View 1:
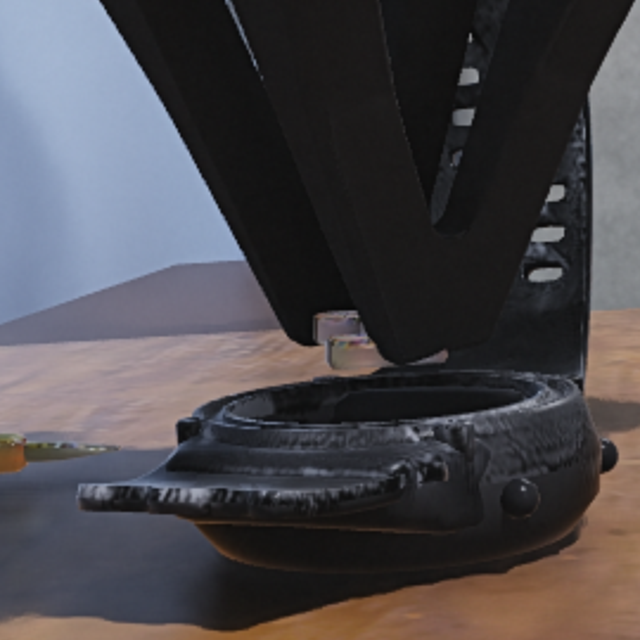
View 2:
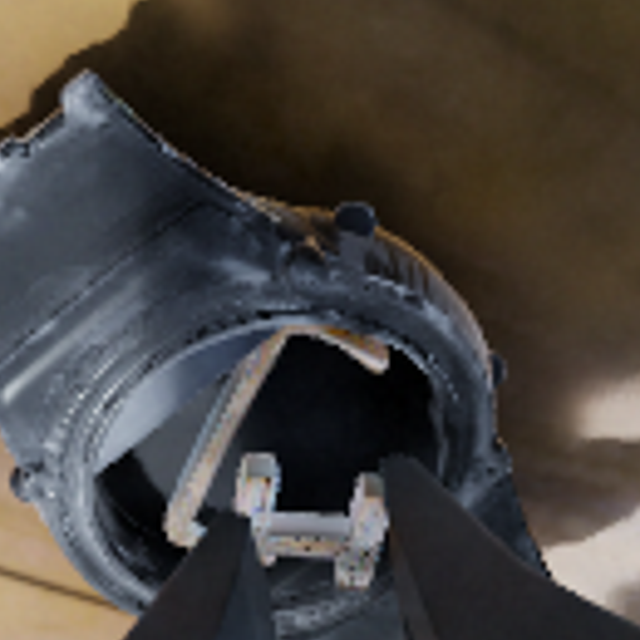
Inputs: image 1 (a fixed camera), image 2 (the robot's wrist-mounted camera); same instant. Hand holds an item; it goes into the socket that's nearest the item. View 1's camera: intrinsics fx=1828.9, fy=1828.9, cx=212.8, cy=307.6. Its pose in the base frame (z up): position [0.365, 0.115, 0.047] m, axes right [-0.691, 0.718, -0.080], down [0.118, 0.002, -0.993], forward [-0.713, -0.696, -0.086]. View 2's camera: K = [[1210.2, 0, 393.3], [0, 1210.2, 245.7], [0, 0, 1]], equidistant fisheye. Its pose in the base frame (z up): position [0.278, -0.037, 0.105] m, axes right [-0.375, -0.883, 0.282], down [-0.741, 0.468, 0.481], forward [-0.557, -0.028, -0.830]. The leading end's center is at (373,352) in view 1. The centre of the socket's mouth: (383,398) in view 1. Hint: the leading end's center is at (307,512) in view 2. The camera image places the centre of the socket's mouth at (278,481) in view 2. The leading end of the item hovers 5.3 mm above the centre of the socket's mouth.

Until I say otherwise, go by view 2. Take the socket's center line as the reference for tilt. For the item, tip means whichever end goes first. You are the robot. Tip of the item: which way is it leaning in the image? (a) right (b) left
a
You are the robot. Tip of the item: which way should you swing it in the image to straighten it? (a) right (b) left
b
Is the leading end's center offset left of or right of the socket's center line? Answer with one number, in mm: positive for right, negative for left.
1.7
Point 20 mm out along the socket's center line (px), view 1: (371,227)
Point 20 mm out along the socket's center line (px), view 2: (327,628)
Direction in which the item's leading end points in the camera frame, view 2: [-0.12, -0.50, 0.86]
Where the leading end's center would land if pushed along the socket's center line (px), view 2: (294,477)
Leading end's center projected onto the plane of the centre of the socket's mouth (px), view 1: (376,396)
